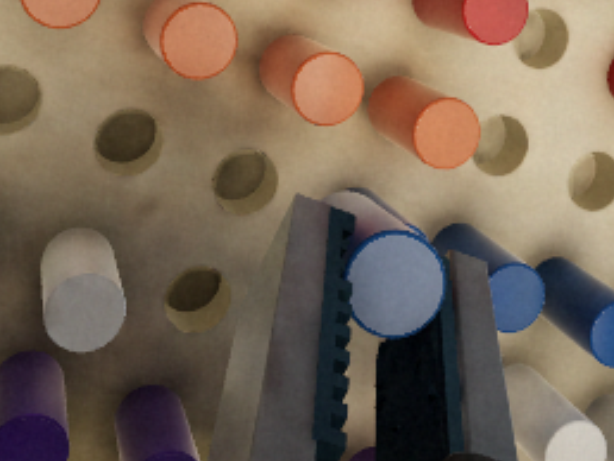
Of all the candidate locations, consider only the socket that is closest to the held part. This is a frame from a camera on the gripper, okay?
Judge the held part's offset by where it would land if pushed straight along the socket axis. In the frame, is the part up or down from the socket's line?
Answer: It's up from the line in the frame.
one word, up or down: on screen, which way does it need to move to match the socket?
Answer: down
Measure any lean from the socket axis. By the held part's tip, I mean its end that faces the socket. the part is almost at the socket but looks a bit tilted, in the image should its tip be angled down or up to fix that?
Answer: its tip should be angled up.
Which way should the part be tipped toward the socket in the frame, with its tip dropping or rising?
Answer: rising
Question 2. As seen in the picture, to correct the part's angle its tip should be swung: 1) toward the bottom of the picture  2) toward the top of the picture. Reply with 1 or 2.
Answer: 2
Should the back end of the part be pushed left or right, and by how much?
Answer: Right, 7°
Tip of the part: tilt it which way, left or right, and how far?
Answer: 7° to the left
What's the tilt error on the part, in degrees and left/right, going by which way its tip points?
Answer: 7° right
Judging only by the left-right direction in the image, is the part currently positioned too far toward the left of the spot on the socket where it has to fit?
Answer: No
